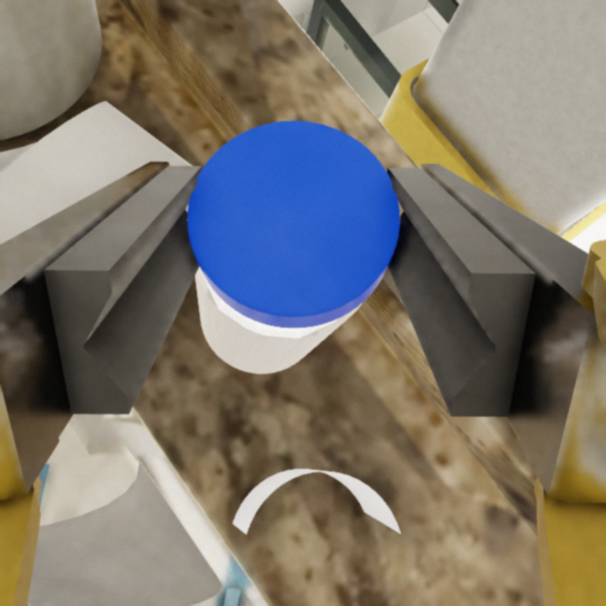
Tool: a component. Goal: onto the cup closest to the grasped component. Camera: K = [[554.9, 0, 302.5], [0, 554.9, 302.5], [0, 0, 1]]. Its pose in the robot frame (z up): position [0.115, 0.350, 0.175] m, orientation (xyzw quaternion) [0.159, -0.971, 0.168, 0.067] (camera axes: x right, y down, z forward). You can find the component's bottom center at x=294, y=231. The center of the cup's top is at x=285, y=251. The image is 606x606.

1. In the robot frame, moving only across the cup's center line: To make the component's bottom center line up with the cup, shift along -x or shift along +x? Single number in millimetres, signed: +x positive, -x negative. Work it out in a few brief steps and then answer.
Move right ≈ -0.1 mm, along [-1.00, 0.04, 0.00]
Move to the far side ≈ -2.8 mm, along [-0.04, -1.00, 0.00]
x: -0.1 × -1.0 + -2.8 × -0.04 = 0.2 mm
So: 0.2
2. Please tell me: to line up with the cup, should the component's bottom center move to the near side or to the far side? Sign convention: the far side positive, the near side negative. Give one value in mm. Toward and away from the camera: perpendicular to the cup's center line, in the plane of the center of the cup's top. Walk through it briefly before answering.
Bottom at x=294, y=231, cup at x=285, y=251
Gap along the axis ≈ 5.8 mm
Pushed straight on, it lands at x=290, y=241
Its miss has a component of 10.6 px to the far side
Scale that way ≈ 3.8 px/mm
Offset = 10.6 / 3.8 = 2.8 mm
So: -2.8
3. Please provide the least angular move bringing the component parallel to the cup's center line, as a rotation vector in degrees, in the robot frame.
[5, -9, 0]
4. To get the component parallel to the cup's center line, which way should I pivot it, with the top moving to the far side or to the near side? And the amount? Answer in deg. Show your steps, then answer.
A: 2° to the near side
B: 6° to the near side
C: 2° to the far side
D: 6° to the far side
Bottom at x=294, y=231
10 mm back along its center line: x=293, y=213
If it were straight, that would be at x=301, y=211
The difference has a component of 4.1 px to the near side
At about 4.16 px/mm, that's 4.1 / 4.16 = 1.0 mm
Its top leans asin(1.0 / 10) = 6° that way, so its bottom points to the far side
So: D
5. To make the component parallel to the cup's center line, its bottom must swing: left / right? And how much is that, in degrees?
9° left
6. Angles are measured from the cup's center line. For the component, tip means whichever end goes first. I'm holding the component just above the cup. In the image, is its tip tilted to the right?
Yes
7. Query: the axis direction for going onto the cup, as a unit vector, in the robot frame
[0.00, 0.00, -1.00]
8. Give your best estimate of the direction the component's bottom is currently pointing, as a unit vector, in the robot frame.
[-0.15, -0.09, -0.98]
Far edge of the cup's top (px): x=312, y=184
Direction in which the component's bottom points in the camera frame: [-0.01, 0.27, 0.96]
